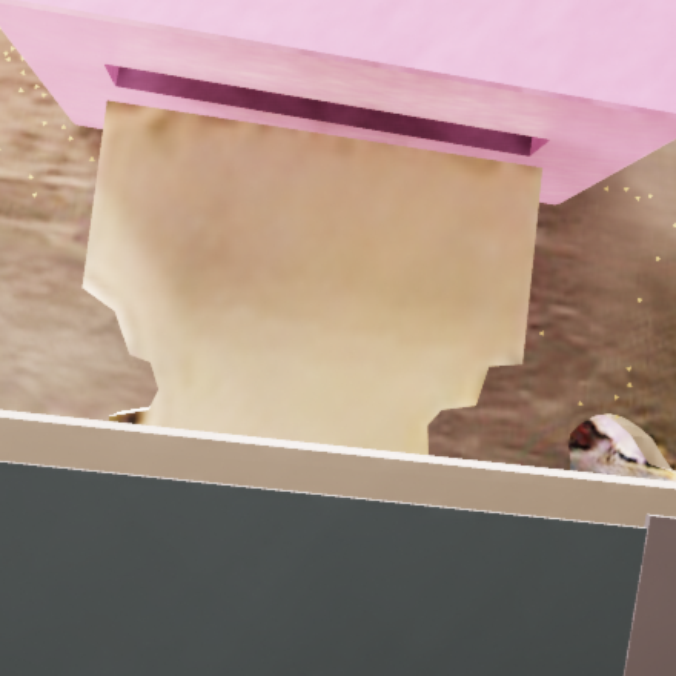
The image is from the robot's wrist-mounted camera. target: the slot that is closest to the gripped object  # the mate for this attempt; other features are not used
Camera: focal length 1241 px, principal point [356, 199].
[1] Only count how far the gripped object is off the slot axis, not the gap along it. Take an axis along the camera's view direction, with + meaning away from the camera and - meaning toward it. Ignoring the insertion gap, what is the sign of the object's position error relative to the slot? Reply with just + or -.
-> -
